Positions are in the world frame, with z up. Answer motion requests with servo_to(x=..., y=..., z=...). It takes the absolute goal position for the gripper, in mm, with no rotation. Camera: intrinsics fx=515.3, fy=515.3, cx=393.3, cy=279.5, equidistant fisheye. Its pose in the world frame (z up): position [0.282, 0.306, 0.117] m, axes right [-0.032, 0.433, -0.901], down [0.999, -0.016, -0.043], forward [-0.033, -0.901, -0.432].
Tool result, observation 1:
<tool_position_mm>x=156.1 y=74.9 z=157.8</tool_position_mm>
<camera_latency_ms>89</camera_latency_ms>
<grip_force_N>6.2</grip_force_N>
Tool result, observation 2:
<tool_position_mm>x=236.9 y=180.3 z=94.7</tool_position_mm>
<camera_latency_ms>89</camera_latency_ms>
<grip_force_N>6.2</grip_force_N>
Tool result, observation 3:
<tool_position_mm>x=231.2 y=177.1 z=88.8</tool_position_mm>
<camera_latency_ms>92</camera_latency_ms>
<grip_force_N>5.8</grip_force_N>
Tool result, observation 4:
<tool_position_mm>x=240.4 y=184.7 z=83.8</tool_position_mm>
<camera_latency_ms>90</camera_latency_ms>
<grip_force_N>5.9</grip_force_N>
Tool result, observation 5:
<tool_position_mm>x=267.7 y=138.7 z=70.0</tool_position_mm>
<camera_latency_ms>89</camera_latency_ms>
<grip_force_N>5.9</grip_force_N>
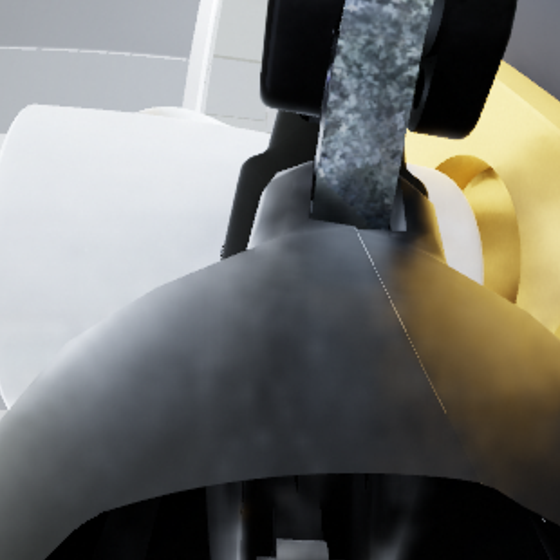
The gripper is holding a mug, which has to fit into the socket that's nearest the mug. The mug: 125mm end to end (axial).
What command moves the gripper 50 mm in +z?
servo_to(x=267.7, y=138.7, z=120.0)

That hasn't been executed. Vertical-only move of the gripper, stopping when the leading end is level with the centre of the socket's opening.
servo_to(x=267.7, y=138.7, z=61.3)

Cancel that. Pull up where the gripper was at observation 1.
x=156.1 y=74.9 z=157.8

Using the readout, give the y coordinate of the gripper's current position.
138.7 mm

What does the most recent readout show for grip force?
5.9 N
